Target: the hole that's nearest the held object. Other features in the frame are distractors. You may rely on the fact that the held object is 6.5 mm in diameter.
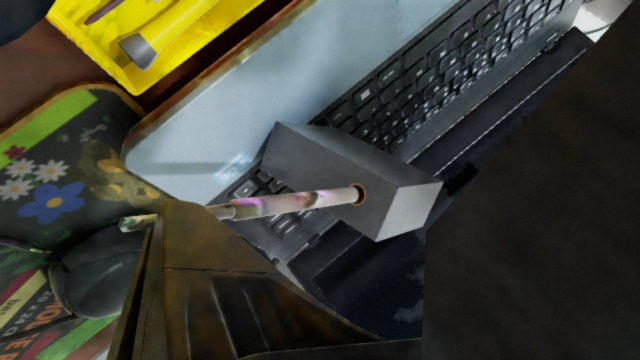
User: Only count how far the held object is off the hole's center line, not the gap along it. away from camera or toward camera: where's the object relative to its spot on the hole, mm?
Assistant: toward camera, 5.7 mm
